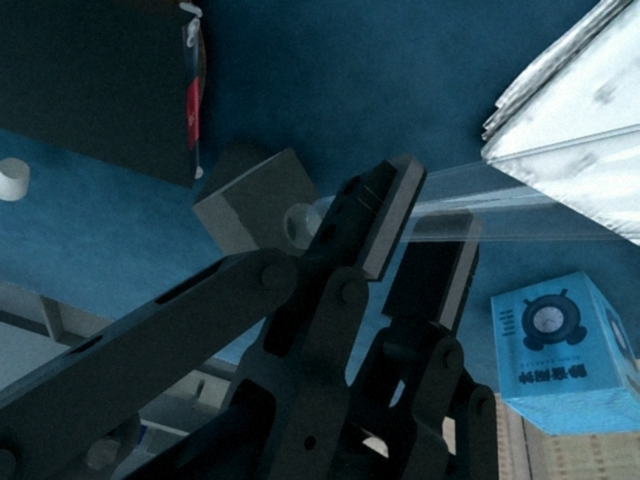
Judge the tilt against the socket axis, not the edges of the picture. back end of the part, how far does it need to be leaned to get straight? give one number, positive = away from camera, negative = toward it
+10.0°
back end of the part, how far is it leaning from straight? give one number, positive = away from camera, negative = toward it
-10.0°
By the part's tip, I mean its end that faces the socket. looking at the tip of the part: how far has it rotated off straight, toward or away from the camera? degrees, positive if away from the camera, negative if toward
+10.0°
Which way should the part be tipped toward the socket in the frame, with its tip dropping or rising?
dropping
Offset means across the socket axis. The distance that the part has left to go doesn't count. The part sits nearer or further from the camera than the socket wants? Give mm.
Nearer, 3 mm.
